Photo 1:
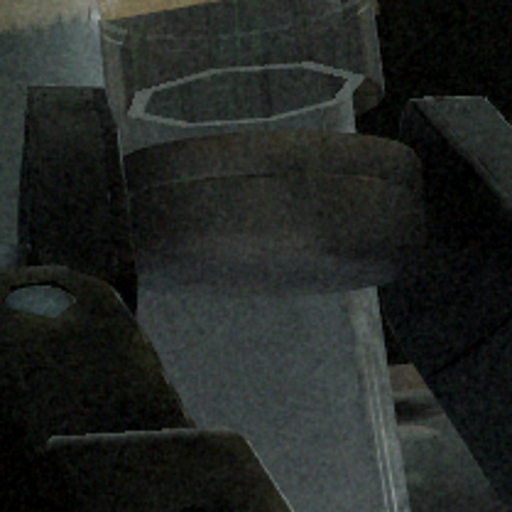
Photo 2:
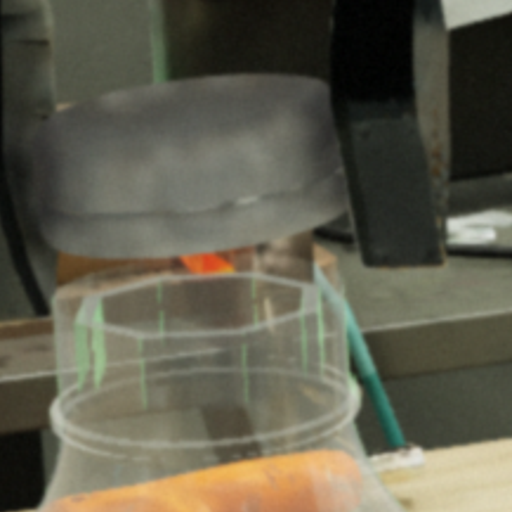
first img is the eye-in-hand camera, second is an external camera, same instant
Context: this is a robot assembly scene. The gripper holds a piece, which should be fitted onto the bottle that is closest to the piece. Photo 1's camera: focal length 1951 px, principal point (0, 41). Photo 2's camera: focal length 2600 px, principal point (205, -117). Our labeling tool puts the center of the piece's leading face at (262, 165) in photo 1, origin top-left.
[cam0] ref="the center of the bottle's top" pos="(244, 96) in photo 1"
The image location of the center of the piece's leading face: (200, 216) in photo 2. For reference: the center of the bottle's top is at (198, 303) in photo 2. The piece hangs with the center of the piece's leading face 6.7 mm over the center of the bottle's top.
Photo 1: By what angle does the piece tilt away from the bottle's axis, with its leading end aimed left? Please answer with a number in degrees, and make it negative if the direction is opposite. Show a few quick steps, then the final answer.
Leading end at (262, 165)
10 mm back along its center line: (268, 282)
If it were straight, that would be at (276, 282)
The difference has a component of 8.0 px left
At about 12.07 px/mm, that's 8.0 / 12.07 = 0.7 mm
Its tail end leans asin(0.7 / 10) = 4° that way, so its leading end points right
Answer: -4
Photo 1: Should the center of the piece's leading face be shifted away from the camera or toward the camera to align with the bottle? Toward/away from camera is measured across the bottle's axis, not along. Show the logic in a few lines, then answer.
Photo 1: leading end at (262, 165), bottle at (244, 96)
Photo 2: leading end at (200, 216), bottle at (198, 303)
Let g be the gap along the axis, d the offset away from photo 1's camera, and s the offset to the right in photo 1
s ≈ 0.8 mm
In photo 1 it looks 5.9 mm out along the axis: 0.97 g + 0.24 d = 5.9
In photo 2 it looks 7.1 mm out along the axis: 0.97 g - 0.25 d + 0.03 s = 7.1
Solving: g = 6.7 mm, d = -2.4 mm
Answer: away
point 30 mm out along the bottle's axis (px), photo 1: (286, 447)
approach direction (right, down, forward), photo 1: [-0.08, -0.96, 0.28]
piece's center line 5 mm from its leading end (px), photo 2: (192, 157)
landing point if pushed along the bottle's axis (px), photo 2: (205, 295)
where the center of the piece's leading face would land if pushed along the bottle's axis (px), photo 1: (252, 89)
